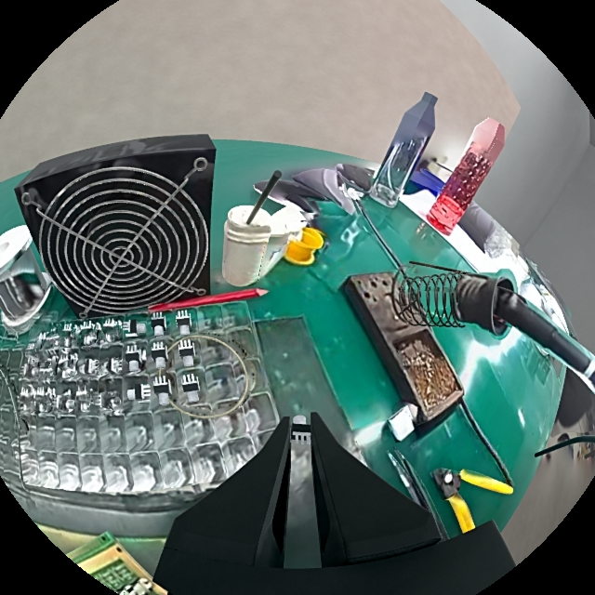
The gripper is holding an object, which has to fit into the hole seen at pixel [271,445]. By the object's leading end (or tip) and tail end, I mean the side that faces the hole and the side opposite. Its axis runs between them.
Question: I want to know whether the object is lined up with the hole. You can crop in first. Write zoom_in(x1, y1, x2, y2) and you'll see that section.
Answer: zoom_in(210, 370, 330, 490)
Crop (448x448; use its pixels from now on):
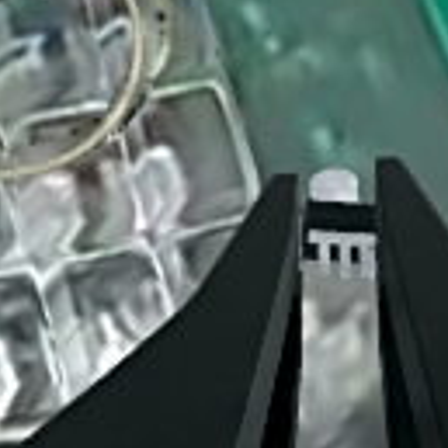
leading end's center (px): (327, 246)
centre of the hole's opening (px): (228, 280)
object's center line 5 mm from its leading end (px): (336, 231)
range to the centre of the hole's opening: 15.0 cm
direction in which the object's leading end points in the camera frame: [-0.22, 0.82, 0.53]
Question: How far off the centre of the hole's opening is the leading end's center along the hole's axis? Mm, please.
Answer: Can't tell exactly when looking along the axis: probably 22 to 38 mm. A look from the side would settle it.
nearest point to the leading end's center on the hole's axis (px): (259, 265)
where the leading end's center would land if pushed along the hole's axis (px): (285, 265)
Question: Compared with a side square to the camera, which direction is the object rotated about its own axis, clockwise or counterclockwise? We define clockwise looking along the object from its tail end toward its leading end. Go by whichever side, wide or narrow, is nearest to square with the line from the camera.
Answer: counterclockwise
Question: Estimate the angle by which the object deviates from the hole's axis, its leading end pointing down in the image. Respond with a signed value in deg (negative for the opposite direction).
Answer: 16
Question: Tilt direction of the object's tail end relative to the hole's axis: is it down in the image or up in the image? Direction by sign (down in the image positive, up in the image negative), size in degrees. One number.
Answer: -16
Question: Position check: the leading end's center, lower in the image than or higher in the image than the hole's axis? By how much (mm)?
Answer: higher, 3 mm
